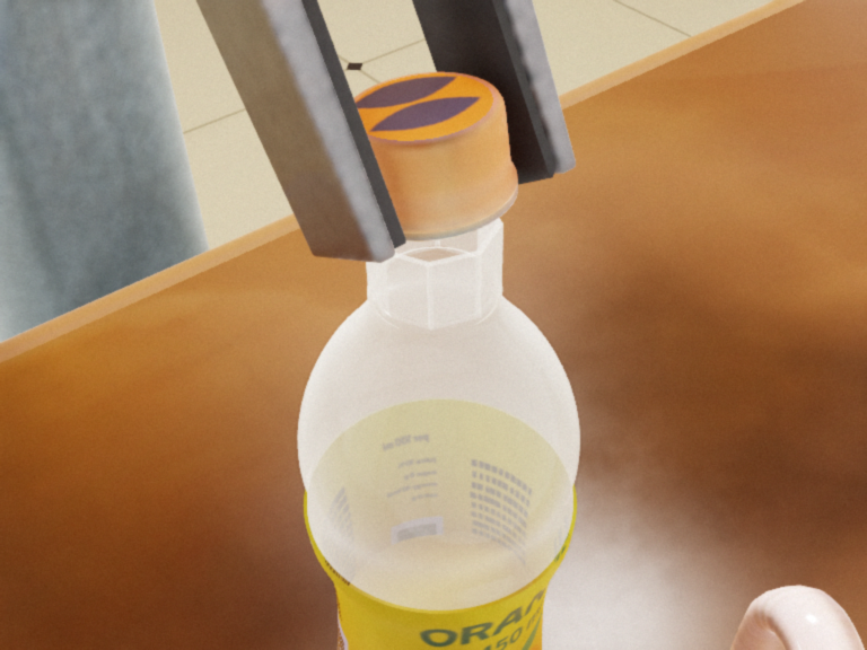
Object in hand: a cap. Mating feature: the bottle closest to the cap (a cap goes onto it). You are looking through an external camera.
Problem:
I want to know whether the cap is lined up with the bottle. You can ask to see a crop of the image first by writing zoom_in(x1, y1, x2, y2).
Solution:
zoom_in(290, 40, 550, 300)
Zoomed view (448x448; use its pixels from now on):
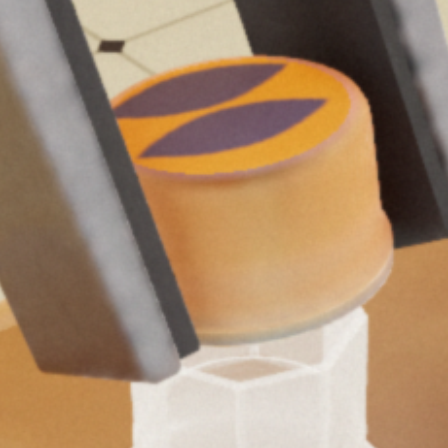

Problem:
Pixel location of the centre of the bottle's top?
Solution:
(245, 313)

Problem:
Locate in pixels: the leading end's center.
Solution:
(246, 269)

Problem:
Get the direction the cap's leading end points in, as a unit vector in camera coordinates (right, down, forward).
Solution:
[0.11, 0.79, 0.61]

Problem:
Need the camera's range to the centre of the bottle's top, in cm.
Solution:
22.9 cm

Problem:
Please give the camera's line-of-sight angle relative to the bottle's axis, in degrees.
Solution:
54

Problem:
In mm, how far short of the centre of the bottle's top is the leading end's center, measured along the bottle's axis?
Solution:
7 mm

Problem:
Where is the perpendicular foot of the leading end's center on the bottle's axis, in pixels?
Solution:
(243, 267)

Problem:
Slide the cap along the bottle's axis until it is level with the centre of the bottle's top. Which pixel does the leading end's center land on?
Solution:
(248, 315)

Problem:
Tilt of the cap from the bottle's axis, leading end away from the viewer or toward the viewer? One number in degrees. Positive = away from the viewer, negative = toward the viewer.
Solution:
-4

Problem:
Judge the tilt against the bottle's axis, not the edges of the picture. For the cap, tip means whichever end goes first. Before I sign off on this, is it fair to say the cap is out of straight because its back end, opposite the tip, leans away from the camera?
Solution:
Yes

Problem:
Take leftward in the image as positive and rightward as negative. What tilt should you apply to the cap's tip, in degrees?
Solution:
4°

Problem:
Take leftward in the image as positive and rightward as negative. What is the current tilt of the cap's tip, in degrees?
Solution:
-4°
